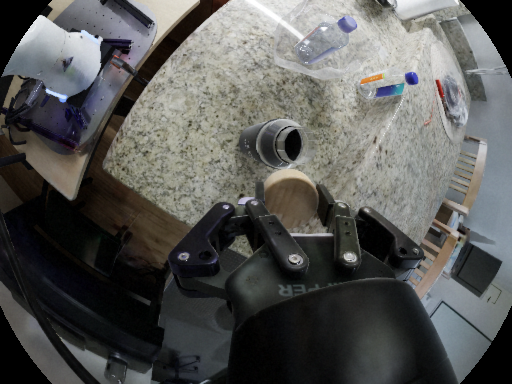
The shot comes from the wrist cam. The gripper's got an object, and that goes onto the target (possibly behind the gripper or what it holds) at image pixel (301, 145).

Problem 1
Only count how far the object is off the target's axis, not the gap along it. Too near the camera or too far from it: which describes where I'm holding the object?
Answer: Too near the camera.
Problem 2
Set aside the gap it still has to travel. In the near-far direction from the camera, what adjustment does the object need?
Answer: Move it farther from the camera.
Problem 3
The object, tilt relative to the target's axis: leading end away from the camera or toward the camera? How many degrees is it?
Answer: Away, 11°
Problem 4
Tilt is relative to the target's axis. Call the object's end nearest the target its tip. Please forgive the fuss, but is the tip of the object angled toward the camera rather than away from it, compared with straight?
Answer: No
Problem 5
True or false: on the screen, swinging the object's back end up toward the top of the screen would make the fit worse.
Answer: False
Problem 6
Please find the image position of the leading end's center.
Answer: [287, 193]
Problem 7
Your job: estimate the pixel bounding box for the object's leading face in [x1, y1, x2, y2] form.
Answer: [261, 168, 312, 216]
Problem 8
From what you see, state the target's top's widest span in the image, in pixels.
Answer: 39 px
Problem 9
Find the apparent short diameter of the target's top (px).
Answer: 35 px
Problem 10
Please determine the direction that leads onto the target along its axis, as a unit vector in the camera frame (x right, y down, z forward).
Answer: [-0.22, -0.26, 0.94]
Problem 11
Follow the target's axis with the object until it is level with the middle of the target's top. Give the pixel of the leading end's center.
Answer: [277, 186]
